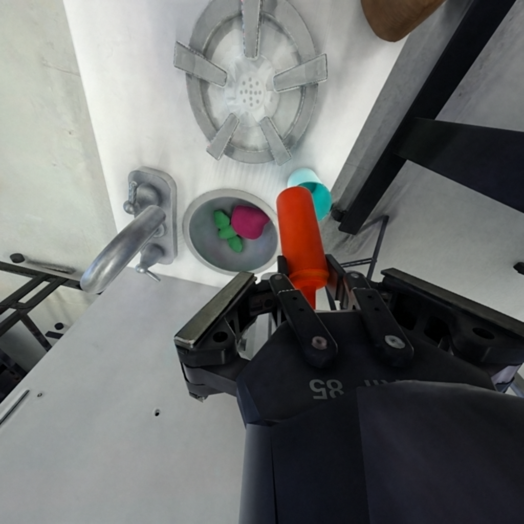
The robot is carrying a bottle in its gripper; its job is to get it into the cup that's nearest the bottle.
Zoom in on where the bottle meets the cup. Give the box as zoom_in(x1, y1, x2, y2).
zoom_in(150, 130, 390, 370)
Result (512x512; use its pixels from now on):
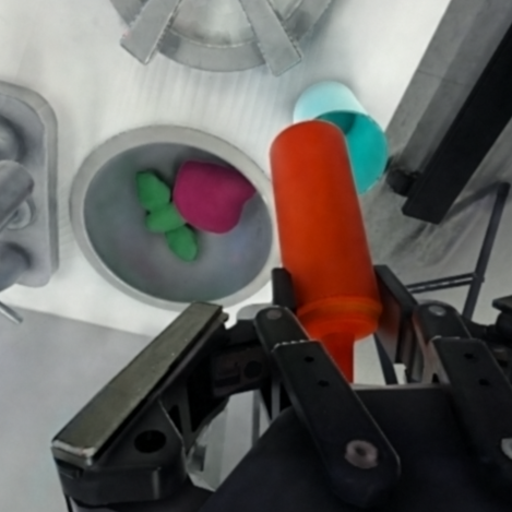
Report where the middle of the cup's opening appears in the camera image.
x=337, y=159
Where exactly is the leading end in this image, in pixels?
x=306, y=149
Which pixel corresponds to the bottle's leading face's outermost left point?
x=269, y=159
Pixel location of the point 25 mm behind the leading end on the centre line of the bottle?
x=313, y=190
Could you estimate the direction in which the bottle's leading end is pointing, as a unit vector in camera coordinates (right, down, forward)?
[-0.04, -0.88, 0.48]
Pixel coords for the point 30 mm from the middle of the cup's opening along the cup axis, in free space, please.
x=344, y=188
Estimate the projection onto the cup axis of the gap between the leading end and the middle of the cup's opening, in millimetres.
10
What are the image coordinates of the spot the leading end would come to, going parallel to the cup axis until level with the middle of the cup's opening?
x=305, y=141
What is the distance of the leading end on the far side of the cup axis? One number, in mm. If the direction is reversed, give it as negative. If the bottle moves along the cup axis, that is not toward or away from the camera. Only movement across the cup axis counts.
-14
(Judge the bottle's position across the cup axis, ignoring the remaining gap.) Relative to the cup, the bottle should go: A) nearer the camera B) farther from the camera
B
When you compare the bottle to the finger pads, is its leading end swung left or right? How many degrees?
2° left
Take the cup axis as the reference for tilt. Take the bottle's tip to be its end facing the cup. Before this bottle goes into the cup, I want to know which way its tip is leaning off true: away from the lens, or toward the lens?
Toward the lens
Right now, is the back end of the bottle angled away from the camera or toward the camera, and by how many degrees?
Away from the camera, 22 degrees
